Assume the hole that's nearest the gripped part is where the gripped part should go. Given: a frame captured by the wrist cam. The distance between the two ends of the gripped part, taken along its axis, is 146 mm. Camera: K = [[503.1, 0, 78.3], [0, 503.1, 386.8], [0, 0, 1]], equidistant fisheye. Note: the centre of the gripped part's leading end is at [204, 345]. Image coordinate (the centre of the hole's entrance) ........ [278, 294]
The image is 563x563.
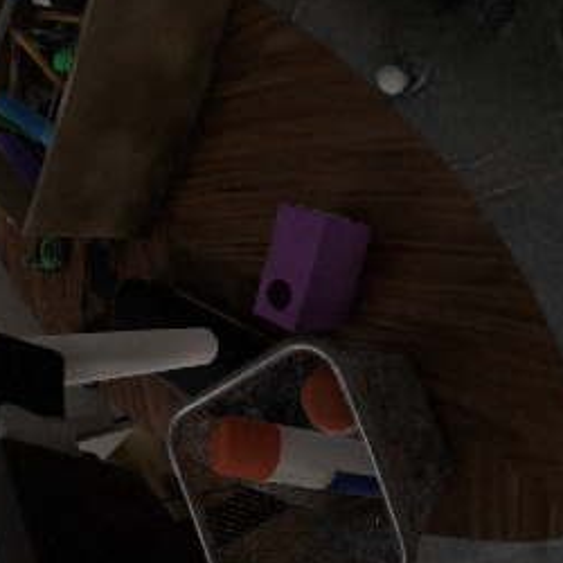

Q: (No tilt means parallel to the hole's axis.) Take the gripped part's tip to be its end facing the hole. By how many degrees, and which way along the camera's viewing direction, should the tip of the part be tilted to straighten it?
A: 5° toward the camera

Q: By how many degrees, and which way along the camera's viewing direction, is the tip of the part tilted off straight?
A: 5° away from the camera

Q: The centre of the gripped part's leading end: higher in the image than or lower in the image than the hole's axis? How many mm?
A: 19 mm lower

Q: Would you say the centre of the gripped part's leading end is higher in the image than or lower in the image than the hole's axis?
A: Lower

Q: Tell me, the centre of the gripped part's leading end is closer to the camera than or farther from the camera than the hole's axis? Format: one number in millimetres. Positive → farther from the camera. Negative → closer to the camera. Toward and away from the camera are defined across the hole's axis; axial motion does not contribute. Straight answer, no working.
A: -8

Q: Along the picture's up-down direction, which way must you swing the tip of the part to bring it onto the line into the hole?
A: Upward

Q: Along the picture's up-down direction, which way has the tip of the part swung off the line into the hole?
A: Downward
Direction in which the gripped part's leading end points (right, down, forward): [0.78, -0.12, 0.61]
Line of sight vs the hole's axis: 34 degrees
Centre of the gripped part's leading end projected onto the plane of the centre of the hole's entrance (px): [296, 333]
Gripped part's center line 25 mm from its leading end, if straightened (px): [156, 352]
